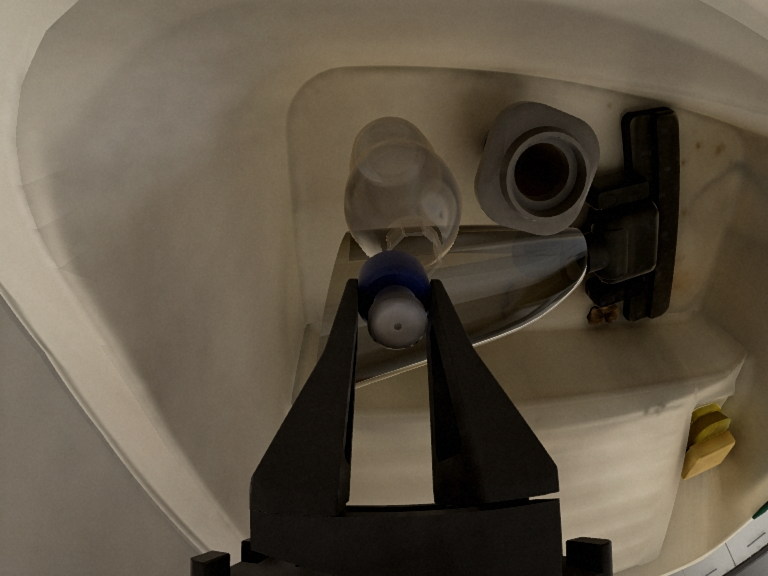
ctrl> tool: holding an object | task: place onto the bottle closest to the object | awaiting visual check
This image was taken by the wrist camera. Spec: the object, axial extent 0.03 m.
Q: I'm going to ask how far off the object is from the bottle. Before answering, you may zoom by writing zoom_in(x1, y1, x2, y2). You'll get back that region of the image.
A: zoom_in(320, 190, 510, 380)
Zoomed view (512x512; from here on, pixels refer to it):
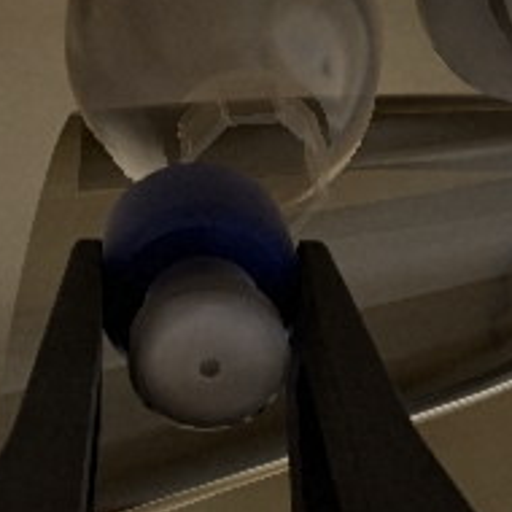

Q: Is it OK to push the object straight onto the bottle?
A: Not yet. Swing the object's tail end 5° away from the camera, pivoting on its leading end. Shift the object 9.9 mm right and 7.7 mm toward the camera. Then push it straight on.
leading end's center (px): (194, 252)
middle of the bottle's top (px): (256, 180)
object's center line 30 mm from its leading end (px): (209, 368)
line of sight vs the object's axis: 26°
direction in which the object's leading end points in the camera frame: [-0.04, -0.44, 0.90]
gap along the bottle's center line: 3.3 mm
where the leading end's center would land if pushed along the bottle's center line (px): (193, 240)
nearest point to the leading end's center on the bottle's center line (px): (259, 191)
